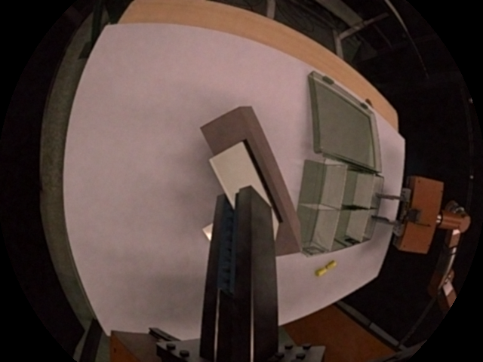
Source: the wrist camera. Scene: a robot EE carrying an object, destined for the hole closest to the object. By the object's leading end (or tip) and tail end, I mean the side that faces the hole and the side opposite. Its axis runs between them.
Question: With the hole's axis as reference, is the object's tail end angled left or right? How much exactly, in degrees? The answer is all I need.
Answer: 3 degrees left
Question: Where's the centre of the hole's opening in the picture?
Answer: (264, 185)
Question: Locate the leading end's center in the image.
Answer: (261, 186)
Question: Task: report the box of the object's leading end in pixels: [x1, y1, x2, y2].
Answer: [240, 141, 278, 223]
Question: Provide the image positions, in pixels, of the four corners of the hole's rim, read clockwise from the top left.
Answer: (240, 141), (246, 138), (283, 222), (278, 223)
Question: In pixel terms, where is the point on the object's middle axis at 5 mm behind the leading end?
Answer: (260, 189)
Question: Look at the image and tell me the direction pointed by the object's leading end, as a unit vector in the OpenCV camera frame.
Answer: [0.30, -0.40, 0.87]
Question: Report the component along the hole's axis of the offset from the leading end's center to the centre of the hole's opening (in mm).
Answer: 3.3
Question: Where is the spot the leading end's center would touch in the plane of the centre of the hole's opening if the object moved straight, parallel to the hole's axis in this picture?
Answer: (262, 184)
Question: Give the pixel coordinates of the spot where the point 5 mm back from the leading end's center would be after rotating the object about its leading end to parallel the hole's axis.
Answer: (260, 190)
